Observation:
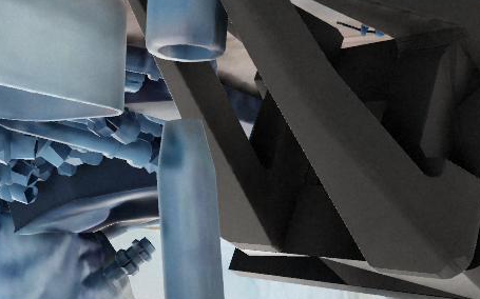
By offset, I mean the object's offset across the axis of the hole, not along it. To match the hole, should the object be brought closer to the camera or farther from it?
Farther
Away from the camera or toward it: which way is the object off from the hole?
toward
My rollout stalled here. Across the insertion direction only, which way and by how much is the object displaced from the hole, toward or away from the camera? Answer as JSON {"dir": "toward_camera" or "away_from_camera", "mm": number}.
{"dir": "toward_camera", "mm": 8}
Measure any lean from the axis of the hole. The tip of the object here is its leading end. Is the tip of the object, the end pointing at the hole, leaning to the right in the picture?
No
